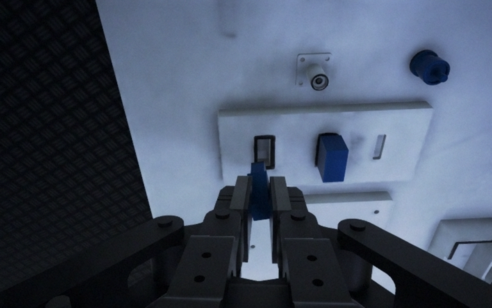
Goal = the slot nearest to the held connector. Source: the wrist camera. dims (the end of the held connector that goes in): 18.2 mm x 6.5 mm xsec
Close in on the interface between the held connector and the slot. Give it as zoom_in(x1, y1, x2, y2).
zoom_in(220, 100, 360, 240)
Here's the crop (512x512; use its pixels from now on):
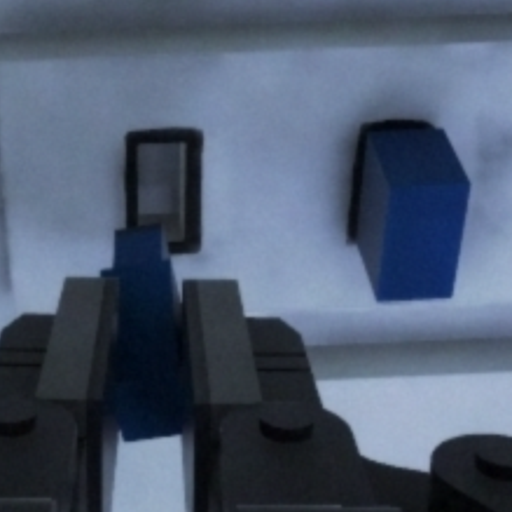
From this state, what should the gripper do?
Swing the held connector's tail end 4° right, pivoting on its leading end. Twist it 11° clockwise, as seen from its tail end. Move the held connector 3 mm right and 3 mm farther from the camera. Then guide it straight in.
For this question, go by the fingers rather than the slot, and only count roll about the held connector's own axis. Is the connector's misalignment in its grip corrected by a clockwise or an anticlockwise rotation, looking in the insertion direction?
Clockwise
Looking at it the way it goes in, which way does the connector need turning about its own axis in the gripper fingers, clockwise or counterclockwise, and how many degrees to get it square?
12° clockwise
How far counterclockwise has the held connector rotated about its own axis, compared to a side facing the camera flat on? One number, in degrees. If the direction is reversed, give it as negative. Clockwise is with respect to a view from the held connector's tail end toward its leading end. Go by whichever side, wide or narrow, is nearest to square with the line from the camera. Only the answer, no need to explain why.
12
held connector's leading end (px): [151, 278]
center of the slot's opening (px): [161, 195]
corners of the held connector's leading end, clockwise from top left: [114, 229], [161, 222], [186, 325], [142, 332]
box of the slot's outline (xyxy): [136, 142, 186, 246]
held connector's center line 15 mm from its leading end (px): [151, 350]
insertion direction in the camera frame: [-0.03, -0.57, 0.82]
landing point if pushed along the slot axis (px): [140, 180]
